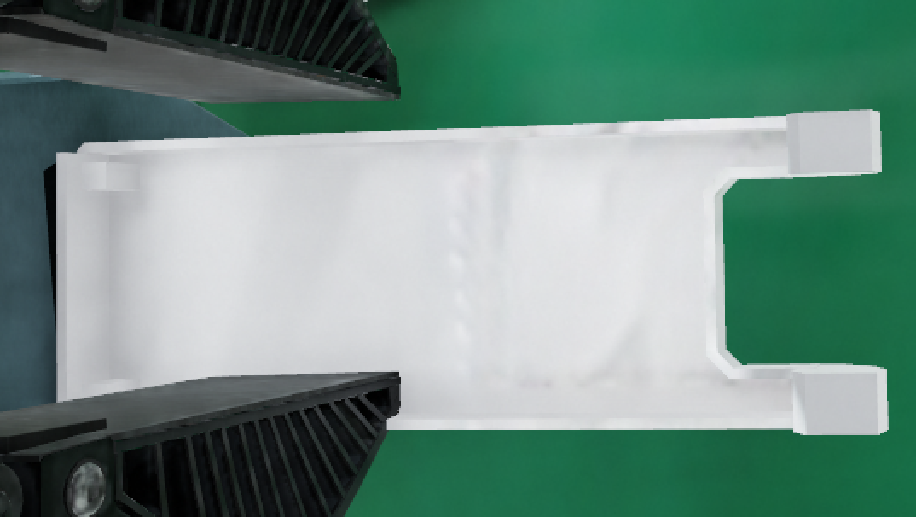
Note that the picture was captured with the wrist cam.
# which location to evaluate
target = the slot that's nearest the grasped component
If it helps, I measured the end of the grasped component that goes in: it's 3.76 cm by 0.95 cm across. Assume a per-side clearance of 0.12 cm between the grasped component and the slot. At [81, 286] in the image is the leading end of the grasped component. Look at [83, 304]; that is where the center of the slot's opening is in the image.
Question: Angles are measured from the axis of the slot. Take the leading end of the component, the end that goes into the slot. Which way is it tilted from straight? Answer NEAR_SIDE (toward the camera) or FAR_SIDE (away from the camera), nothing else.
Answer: FAR_SIDE
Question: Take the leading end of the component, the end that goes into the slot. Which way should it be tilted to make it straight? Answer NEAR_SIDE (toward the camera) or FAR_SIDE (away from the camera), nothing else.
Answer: NEAR_SIDE
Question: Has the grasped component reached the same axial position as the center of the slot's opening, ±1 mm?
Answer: Yes
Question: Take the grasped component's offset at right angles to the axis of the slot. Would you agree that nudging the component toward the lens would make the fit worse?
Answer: Yes
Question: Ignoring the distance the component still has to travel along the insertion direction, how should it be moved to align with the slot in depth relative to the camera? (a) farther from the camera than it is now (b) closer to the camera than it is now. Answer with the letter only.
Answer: a
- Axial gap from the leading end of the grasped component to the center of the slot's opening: 1 mm
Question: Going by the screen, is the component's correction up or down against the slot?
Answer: The correction is down on the screen.
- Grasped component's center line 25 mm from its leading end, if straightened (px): [262, 286]
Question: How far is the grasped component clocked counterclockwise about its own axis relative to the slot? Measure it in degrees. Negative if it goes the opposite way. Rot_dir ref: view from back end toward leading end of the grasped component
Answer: -8
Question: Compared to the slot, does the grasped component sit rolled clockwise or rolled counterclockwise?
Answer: Clockwise
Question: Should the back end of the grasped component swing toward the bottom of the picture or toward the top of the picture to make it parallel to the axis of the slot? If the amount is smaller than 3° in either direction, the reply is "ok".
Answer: ok
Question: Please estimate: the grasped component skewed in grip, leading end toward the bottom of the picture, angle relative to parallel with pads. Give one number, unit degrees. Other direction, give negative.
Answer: 0
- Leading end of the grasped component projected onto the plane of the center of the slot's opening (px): [76, 286]
